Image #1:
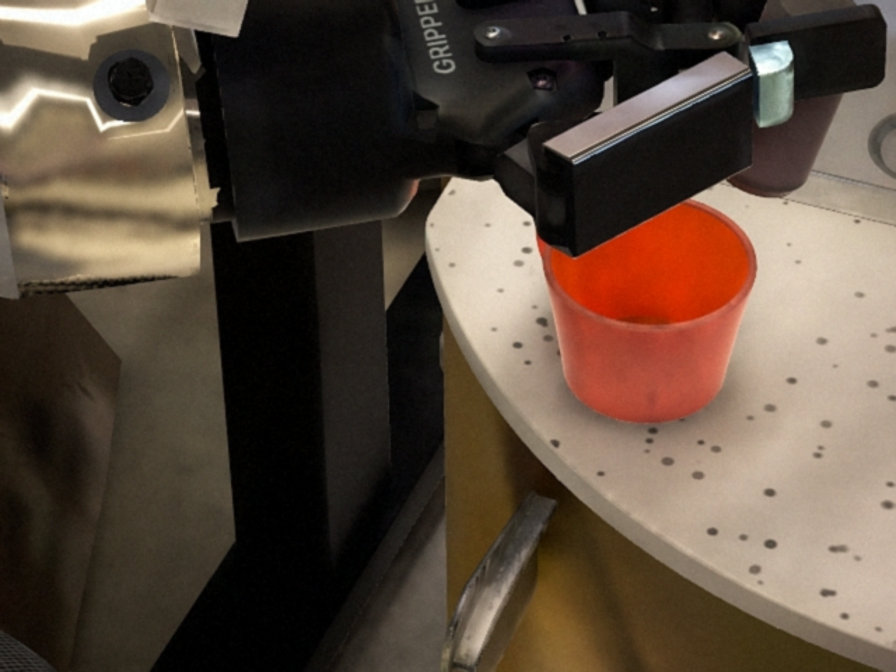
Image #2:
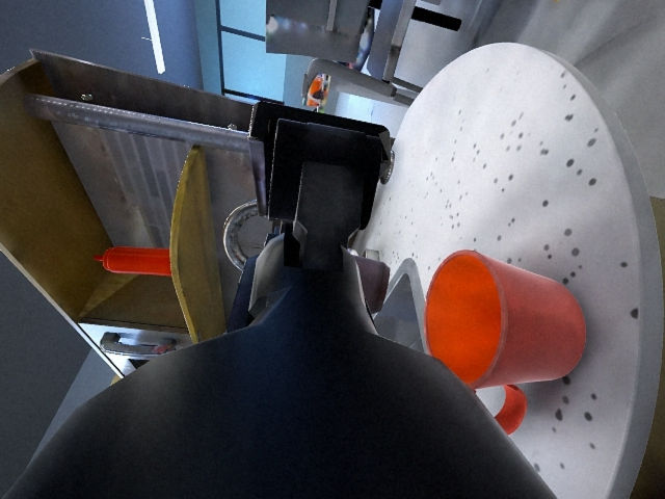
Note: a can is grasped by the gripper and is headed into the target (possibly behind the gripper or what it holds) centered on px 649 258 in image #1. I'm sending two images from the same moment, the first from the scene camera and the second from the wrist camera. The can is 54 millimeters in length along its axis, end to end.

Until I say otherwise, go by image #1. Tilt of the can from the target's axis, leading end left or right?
Left
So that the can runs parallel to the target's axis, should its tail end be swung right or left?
Left
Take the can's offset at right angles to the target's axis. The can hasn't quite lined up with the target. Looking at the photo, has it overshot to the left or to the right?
It has overshot to the right.
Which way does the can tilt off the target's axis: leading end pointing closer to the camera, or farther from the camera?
Closer
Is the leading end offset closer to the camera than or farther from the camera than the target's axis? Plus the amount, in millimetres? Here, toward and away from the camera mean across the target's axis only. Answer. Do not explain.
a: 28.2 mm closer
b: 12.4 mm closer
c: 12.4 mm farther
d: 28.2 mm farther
c
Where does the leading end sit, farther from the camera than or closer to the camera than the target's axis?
Farther
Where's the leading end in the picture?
(754, 170)
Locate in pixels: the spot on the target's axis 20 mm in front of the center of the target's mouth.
(652, 201)
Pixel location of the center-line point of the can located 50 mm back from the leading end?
(817, 19)
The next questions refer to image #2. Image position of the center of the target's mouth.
(455, 315)
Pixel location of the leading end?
(384, 289)
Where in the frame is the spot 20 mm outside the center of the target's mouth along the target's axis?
(412, 310)
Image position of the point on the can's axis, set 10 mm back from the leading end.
(365, 285)
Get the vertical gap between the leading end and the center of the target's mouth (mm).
22.8 mm
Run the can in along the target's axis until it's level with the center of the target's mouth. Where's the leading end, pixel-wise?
(425, 295)
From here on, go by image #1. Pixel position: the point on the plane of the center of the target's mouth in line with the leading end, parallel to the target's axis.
(749, 235)
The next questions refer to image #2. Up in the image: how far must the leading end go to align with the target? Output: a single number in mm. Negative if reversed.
-7.8
